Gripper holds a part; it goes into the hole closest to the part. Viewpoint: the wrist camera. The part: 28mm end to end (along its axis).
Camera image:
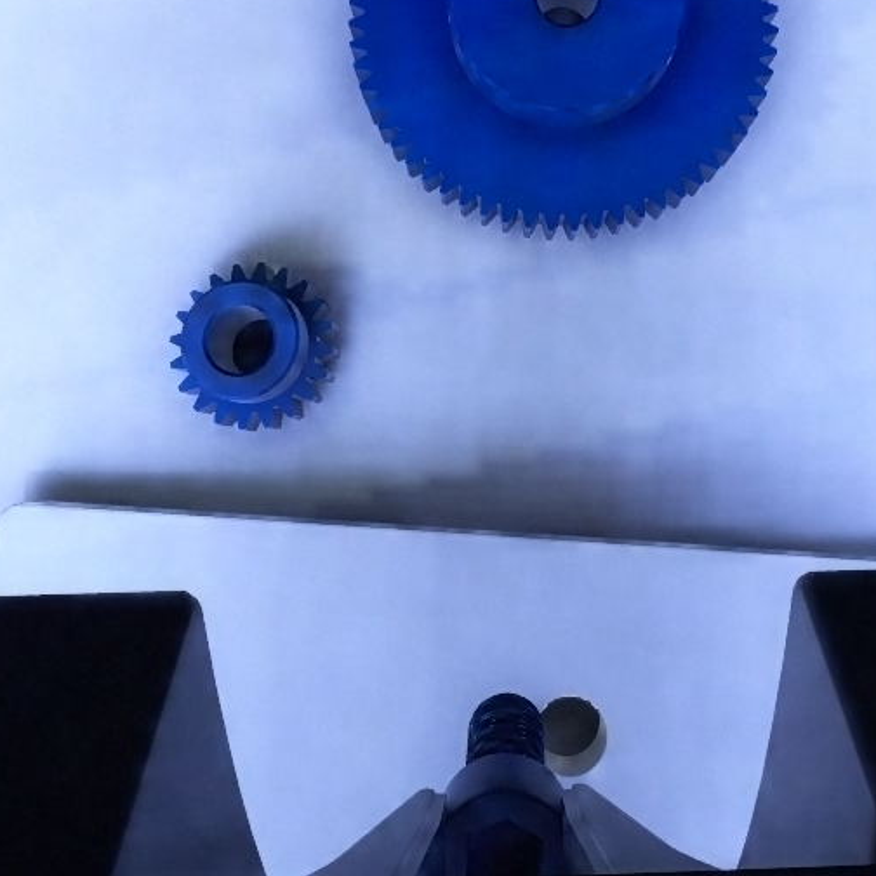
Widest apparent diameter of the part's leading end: 77 px
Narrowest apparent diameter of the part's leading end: 74 px
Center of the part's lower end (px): [506, 728]
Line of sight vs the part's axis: 22°
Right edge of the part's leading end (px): [543, 728]
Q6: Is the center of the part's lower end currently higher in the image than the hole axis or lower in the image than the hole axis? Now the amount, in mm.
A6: Higher, 5.1 mm
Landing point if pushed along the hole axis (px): [505, 691]
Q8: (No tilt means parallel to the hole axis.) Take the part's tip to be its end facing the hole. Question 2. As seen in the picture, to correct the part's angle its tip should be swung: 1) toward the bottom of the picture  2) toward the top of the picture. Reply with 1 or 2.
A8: 1
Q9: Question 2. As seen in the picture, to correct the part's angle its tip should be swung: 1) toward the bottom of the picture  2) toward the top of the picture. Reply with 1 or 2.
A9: 1
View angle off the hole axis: 9°
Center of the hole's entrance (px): [570, 736]
